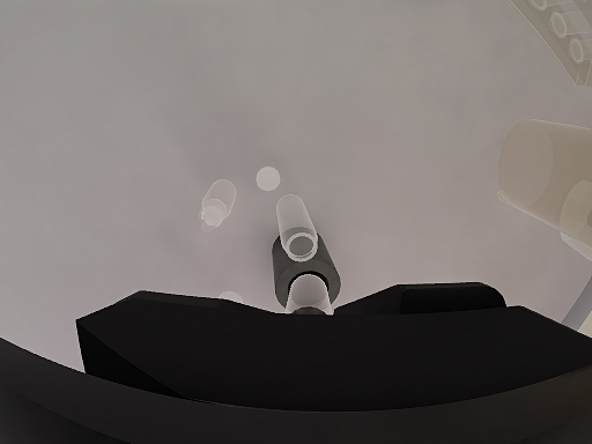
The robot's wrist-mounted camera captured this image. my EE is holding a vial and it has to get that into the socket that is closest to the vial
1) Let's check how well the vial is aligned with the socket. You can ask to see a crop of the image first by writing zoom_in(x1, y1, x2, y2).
zoom_in(230, 240, 370, 380)
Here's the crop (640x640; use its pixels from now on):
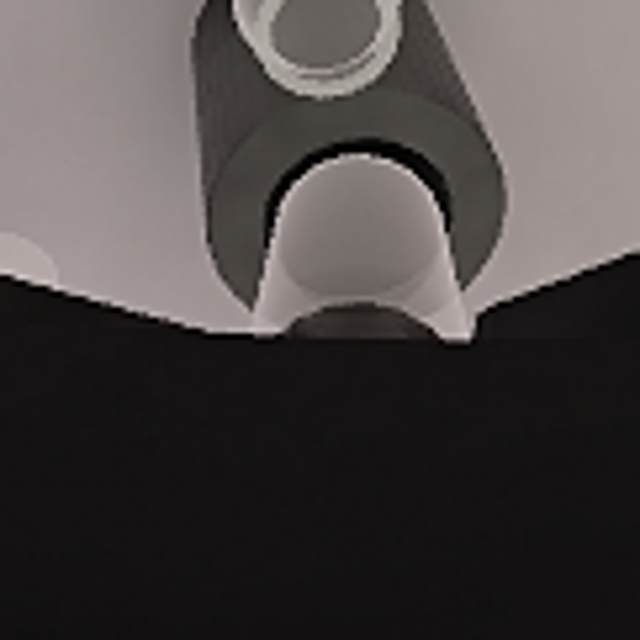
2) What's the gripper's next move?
Swing the vial's rear end 4 deg to the right and 20 deg further from the camera, pivoting on its leading end. Then slide it straight in.
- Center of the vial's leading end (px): [359, 233]
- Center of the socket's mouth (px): [358, 221]
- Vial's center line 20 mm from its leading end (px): [358, 280]
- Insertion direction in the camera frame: [-0.11, -0.35, 0.93]
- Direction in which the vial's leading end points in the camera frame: [0.04, -0.03, 1.00]
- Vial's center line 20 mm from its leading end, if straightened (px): [384, 330]
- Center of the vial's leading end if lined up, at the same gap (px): [362, 236]
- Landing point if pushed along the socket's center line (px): [355, 218]
